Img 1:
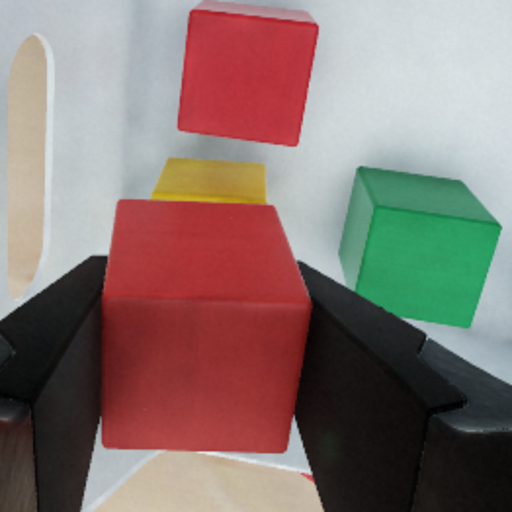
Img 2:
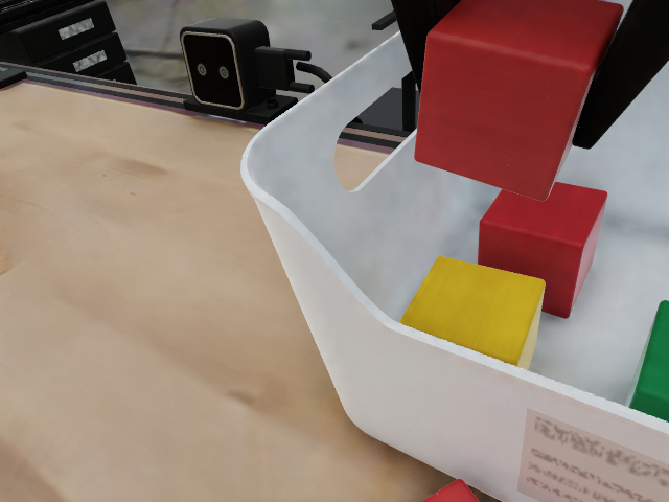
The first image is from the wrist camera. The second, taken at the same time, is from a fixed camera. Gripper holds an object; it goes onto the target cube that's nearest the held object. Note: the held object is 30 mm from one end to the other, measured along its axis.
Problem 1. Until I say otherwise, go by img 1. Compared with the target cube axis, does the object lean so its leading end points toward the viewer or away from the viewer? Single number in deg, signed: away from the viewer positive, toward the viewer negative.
-2.6
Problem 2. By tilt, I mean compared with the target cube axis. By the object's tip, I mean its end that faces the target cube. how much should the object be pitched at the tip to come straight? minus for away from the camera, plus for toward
-2.6°
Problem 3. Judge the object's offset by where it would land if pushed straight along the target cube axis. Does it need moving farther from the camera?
Yes.
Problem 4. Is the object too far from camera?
No
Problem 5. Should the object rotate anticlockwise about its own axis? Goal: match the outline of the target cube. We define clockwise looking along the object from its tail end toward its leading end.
yes
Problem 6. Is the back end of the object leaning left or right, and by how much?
Right, 9.7°
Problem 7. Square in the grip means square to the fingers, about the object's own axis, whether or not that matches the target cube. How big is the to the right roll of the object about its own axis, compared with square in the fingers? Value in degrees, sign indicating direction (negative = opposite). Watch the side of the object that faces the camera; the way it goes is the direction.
0.9
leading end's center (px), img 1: (191, 266)
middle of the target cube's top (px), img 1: (205, 249)
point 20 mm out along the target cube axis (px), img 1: (198, 290)
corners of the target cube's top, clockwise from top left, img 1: (149, 192), (268, 201), (260, 304), (149, 293)
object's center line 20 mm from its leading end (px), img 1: (197, 336)
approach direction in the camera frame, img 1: [0.15, -0.30, 0.94]
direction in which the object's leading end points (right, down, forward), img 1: [-0.01, -0.37, 0.93]
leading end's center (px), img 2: (497, 146)
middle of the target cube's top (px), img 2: (472, 301)
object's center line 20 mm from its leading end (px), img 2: (517, 66)
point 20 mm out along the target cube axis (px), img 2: (475, 240)
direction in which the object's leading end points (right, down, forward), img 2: [0.02, 0.68, 0.73]
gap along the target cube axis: 36.2 mm
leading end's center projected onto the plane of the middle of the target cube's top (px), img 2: (489, 263)
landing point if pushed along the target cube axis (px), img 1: (207, 194)
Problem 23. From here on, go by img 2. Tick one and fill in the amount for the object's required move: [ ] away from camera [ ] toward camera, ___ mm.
Toward camera, 15.2 mm
